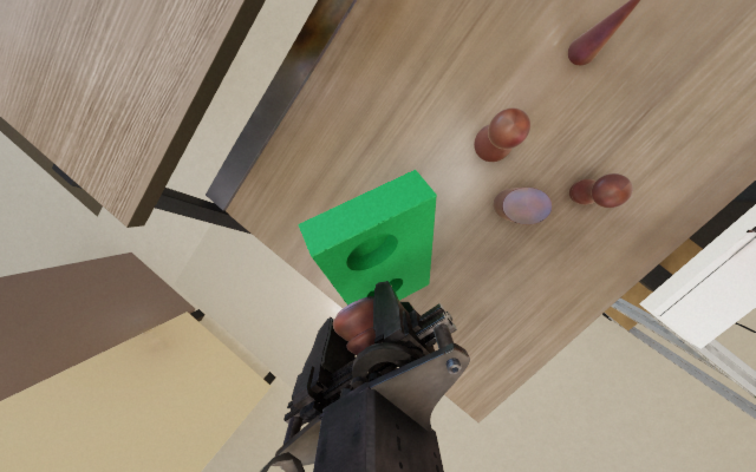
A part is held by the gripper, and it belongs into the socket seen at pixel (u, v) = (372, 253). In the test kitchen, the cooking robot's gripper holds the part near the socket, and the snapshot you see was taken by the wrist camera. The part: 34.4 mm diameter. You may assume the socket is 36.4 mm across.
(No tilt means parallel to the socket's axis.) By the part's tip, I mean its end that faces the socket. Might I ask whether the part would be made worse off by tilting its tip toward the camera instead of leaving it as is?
Yes
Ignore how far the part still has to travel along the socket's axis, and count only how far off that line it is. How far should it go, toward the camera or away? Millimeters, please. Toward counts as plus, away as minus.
+8.6 mm
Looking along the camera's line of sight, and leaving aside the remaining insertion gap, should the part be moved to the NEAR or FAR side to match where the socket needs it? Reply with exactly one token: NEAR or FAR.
NEAR
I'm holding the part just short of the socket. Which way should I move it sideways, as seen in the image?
Right.
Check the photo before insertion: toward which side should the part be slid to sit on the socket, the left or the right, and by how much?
The right, 24.5 mm
